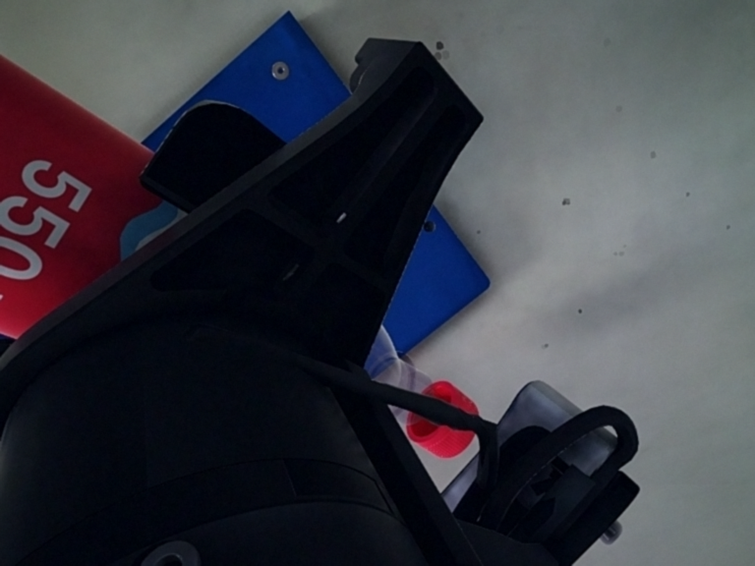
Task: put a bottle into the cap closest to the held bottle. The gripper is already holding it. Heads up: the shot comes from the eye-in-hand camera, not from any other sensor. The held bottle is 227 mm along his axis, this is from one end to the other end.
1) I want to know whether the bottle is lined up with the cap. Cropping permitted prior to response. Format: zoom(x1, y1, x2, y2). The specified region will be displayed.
zoom(370, 370, 480, 480)
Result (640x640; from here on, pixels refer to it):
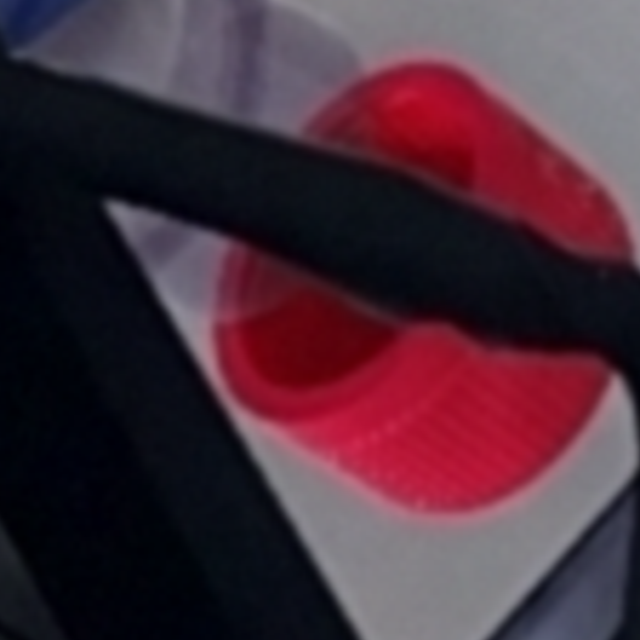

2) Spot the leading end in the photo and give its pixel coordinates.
(247, 160)

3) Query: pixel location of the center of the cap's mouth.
(352, 235)

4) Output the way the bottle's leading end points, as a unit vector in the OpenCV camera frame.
[0.69, 0.46, 0.56]

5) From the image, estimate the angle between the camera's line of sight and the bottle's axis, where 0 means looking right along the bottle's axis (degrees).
45

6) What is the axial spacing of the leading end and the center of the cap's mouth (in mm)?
10.7

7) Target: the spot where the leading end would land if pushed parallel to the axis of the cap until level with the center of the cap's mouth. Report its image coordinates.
(342, 228)

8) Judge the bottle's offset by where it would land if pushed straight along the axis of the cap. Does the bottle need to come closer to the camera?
Yes.

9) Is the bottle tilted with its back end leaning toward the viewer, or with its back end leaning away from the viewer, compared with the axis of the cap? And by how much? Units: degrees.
14° toward

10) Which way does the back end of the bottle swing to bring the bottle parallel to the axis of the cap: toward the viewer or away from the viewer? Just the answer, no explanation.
away

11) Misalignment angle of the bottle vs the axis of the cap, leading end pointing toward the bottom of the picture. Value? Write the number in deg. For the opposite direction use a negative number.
-7

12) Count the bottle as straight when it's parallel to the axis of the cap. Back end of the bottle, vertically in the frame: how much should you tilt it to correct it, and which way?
7°, up
